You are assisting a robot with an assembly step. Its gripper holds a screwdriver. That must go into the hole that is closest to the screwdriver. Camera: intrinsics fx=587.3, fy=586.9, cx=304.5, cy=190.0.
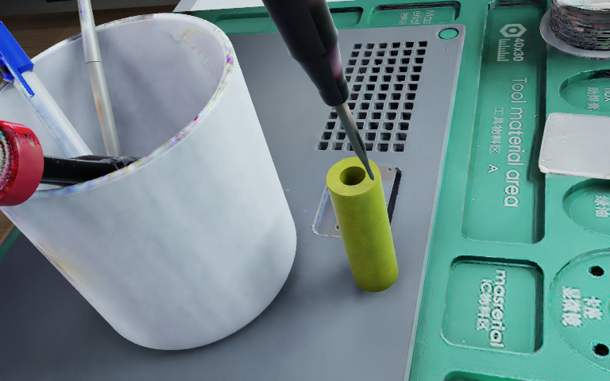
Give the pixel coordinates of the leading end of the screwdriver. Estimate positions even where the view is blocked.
[373, 180]

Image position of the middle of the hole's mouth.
[352, 175]

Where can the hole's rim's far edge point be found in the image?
[350, 166]

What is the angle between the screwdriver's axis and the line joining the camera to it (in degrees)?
41°

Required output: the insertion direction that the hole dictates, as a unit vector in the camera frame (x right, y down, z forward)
[0.22, 0.67, 0.71]

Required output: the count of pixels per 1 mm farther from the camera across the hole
2.4

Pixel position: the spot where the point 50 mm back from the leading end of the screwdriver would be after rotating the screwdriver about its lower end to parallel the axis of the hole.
[343, 33]

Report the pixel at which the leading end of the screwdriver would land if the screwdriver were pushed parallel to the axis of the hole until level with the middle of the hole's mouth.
[373, 182]

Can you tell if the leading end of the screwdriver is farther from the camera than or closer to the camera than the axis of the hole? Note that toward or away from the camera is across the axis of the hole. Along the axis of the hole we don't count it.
Closer

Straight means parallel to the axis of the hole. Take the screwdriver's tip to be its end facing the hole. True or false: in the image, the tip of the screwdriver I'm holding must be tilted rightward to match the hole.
False

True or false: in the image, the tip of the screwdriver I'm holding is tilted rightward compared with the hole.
True

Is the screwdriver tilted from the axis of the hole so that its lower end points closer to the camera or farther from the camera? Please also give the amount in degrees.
Farther, 3°

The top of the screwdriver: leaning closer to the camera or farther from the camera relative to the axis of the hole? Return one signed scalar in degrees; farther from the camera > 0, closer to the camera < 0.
-3
